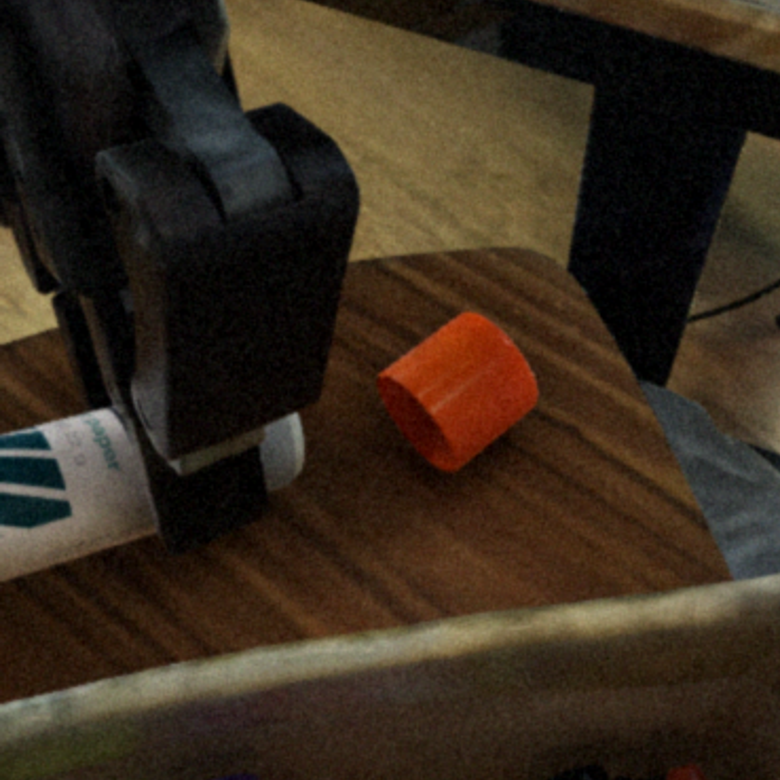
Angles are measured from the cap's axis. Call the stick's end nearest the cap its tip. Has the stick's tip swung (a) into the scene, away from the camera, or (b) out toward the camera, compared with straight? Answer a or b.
a

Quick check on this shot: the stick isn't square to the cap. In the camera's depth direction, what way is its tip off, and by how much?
Away from the camera, 13°

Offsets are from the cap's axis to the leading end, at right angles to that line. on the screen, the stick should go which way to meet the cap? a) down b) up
a

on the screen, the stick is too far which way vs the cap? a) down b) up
b

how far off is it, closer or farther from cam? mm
farther, 4.3 mm

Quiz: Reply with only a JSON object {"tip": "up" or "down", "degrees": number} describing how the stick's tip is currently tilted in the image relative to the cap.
{"tip": "down", "degrees": 19}
